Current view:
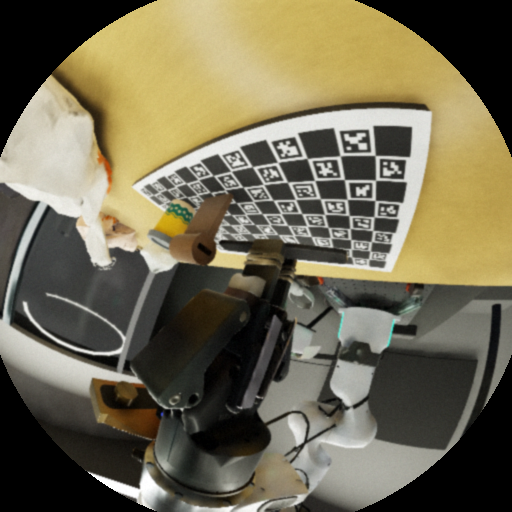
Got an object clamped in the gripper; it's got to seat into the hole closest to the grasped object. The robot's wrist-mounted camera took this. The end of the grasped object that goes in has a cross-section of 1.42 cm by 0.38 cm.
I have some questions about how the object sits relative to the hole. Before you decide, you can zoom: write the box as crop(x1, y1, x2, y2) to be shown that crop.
crop(160, 190, 260, 290)
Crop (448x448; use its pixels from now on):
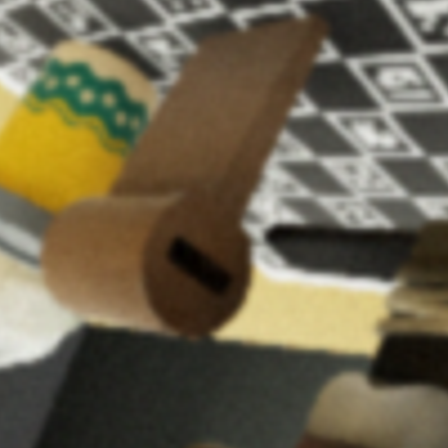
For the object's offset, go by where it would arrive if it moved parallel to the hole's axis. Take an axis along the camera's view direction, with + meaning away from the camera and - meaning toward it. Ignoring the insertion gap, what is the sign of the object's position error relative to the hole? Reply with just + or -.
+
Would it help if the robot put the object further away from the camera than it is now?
No
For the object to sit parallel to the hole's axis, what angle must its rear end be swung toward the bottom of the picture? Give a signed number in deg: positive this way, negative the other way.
-1
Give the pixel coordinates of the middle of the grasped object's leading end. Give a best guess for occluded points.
(279, 247)
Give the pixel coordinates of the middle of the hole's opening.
(200, 267)
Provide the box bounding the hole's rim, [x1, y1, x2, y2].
[165, 233, 233, 298]
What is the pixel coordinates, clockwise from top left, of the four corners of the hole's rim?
(177, 233), (233, 275), (222, 298), (165, 258)
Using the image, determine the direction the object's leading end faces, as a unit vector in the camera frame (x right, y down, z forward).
[-0.79, -0.10, 0.61]
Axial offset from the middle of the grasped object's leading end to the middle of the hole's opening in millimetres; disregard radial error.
1 mm
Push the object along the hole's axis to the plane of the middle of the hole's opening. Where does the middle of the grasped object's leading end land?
(274, 247)
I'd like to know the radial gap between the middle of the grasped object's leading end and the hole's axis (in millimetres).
19
